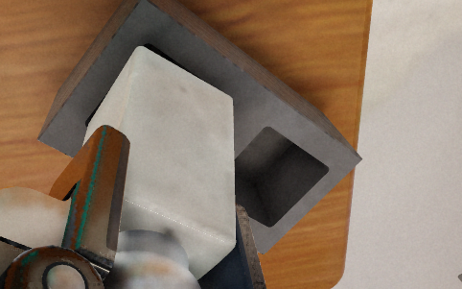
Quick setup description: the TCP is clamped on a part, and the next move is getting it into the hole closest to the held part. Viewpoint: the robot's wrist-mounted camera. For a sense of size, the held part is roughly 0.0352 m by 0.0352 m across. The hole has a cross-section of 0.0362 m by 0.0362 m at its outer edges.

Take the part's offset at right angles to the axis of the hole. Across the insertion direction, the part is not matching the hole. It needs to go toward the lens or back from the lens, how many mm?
Back from the lens, 2.3 mm.
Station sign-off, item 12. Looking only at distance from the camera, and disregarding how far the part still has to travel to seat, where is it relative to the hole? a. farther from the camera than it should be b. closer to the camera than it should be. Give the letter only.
b
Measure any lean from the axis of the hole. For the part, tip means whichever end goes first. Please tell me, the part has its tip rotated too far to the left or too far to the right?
Too far to the right.
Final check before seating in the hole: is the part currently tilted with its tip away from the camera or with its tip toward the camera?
It is tilted with its tip 3.6° toward the camera.
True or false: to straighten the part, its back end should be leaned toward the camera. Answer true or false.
true
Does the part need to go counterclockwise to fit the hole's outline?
No
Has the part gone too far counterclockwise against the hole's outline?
Yes
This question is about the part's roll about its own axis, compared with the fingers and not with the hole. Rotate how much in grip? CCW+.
-5.9°
